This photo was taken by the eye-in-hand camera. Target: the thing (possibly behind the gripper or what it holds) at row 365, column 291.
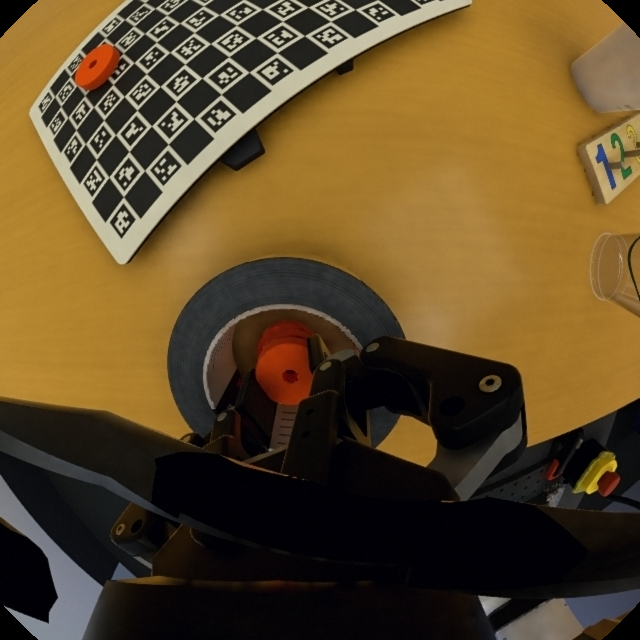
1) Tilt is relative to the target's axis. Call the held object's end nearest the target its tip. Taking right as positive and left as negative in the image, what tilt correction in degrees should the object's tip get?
3°
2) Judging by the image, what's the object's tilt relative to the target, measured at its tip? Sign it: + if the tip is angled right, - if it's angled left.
-3°
